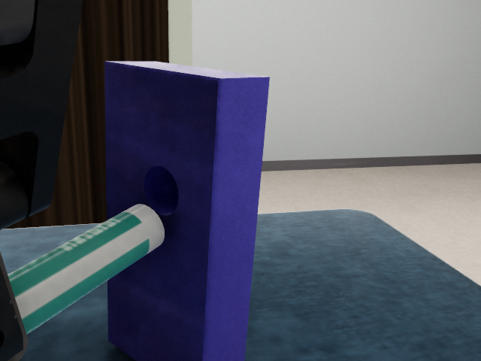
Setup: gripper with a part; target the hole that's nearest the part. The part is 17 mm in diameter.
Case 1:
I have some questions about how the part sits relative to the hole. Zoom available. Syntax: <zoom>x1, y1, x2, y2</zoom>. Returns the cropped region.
<zoom>0, 70, 270, 340</zoom>
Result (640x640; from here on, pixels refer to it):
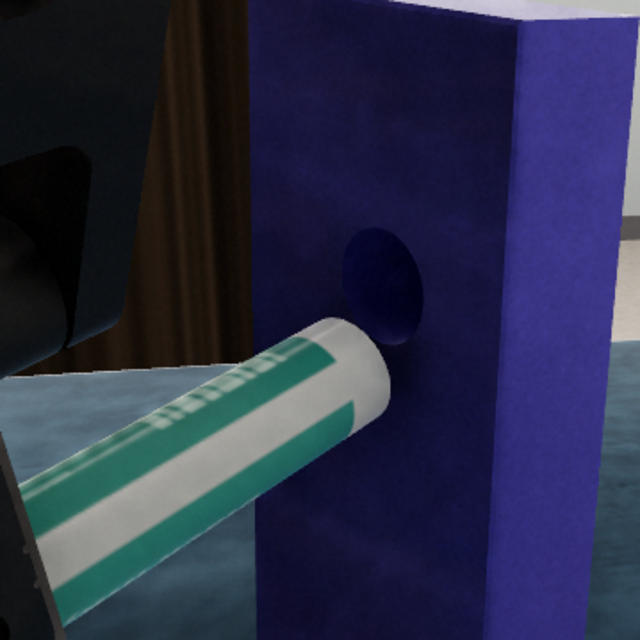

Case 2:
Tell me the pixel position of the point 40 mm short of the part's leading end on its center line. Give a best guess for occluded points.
[124, 504]

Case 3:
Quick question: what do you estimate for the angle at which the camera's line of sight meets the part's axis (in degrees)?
53°

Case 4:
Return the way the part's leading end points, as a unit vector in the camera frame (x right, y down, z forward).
[0.55, -0.35, 0.76]

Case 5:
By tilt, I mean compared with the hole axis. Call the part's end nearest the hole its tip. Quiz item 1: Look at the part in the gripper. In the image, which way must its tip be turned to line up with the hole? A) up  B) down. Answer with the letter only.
B

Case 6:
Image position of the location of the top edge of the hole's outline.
[363, 228]

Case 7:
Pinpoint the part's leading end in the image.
[349, 368]

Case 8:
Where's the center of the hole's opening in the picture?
[381, 286]

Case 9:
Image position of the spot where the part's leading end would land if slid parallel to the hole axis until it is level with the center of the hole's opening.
[382, 357]

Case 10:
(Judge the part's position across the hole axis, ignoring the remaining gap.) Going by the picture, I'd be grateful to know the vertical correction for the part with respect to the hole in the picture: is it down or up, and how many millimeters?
Up, 10.6 mm

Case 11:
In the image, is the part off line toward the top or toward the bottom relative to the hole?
Toward the bottom

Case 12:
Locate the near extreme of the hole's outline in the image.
[419, 273]

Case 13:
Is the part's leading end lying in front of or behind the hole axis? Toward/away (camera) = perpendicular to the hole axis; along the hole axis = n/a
behind

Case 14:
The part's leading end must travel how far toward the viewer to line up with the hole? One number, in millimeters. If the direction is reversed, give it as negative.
4.6
